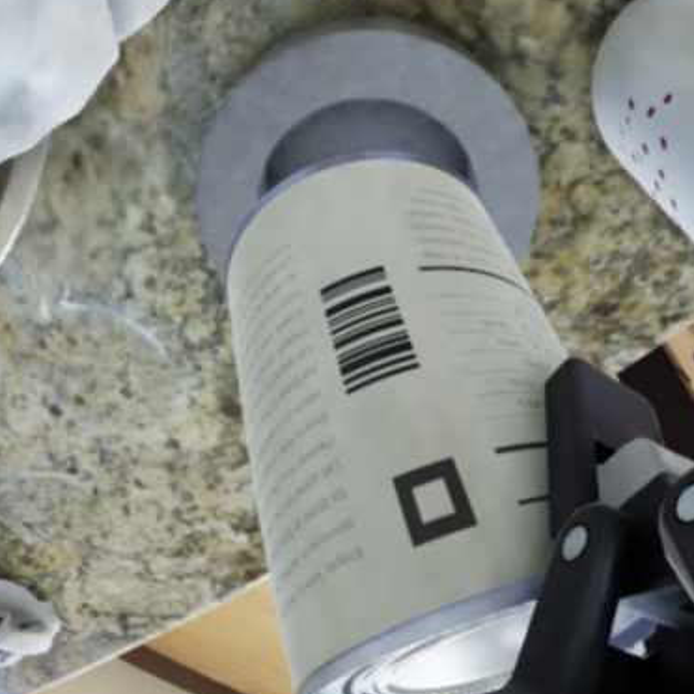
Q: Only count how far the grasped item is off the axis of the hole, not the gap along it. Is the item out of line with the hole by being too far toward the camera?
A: Yes
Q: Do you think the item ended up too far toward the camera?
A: Yes
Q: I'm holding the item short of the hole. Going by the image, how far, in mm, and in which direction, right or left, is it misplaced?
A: 2 mm, left
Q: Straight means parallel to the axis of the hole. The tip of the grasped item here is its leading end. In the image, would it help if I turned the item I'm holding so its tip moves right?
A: Yes
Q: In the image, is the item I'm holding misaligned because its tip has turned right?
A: No
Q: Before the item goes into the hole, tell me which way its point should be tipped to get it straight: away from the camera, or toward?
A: Away
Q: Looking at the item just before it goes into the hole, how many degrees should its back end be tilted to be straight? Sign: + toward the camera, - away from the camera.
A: +12°
